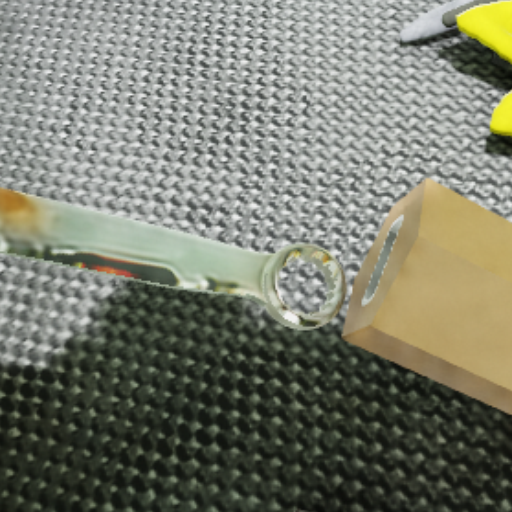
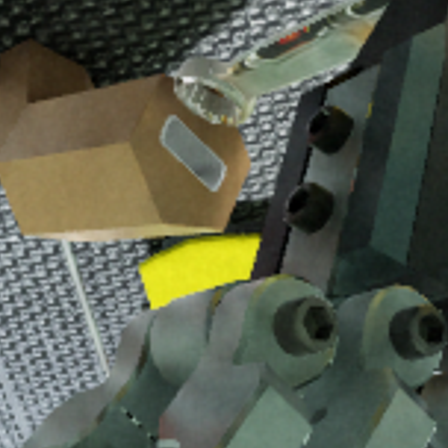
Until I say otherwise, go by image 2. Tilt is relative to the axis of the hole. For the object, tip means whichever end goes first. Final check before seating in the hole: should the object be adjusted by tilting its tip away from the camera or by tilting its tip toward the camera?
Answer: It should be adjusted by tilting its tip 13° toward the camera.
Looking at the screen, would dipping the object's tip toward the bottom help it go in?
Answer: No
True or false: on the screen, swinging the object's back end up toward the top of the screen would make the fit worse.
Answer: True
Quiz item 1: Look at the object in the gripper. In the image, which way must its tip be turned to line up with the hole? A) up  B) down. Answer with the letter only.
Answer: A
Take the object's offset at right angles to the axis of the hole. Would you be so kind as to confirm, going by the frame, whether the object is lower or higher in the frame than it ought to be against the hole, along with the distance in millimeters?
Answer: Higher, 10.3 mm
